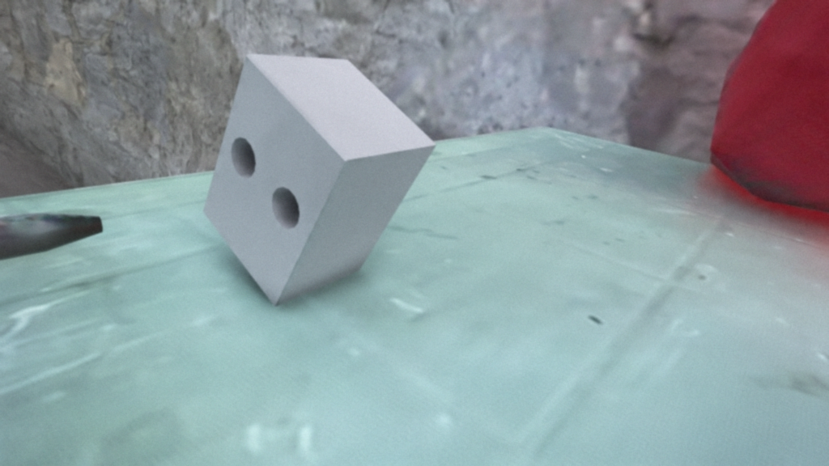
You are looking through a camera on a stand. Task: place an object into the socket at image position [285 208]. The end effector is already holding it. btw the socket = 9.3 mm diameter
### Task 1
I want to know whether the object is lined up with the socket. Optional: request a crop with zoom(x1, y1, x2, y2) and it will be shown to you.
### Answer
zoom(40, 50, 420, 430)
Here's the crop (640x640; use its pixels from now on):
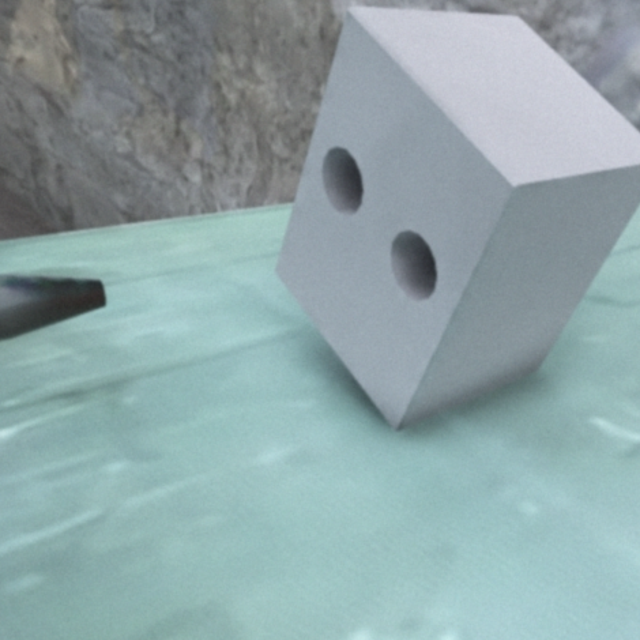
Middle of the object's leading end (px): (101, 292)
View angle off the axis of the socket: 54 degrees
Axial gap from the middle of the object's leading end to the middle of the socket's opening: 32.2 mm
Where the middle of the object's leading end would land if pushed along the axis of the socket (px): (372, 238)
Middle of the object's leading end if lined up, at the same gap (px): (142, 332)
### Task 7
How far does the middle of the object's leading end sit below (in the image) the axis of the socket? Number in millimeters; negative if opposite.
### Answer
-4.6
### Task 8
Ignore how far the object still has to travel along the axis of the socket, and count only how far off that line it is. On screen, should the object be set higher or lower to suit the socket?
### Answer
lower
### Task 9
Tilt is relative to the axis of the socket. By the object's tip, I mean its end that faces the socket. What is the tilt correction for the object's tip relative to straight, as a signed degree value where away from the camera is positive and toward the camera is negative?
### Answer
+5°
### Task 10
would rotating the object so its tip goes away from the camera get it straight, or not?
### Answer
yes
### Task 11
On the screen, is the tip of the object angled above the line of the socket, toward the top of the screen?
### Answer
No
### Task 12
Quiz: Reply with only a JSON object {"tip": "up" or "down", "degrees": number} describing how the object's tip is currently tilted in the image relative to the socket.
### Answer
{"tip": "down", "degrees": 5}
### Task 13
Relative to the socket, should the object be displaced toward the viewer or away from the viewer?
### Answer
Toward the viewer
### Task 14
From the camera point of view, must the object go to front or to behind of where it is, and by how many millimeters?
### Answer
To front, 7.2 mm
